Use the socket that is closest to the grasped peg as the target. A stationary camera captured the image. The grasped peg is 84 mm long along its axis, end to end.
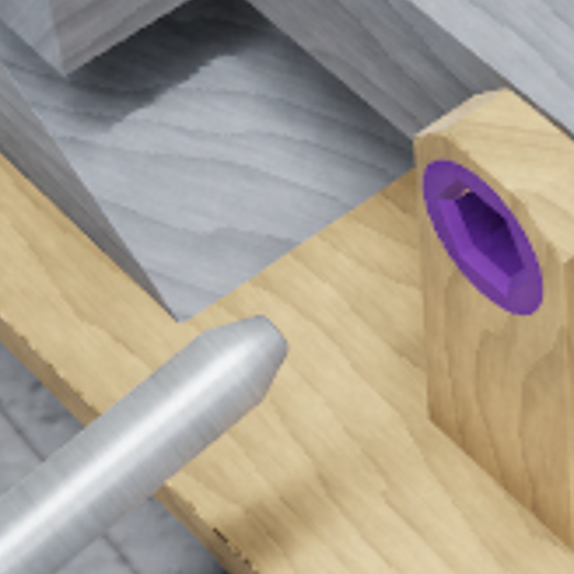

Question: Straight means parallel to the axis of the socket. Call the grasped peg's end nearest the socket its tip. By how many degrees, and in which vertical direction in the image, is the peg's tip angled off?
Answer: 5° up
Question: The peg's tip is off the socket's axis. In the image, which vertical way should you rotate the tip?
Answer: Down
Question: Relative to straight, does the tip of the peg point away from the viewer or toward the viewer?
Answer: toward
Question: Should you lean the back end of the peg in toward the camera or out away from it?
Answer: toward
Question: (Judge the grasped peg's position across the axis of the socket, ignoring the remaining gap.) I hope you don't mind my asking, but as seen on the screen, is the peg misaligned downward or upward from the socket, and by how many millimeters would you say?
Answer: Upward, 3.8 mm
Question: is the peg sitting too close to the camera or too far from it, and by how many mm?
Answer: too close to the camera, 5.3 mm
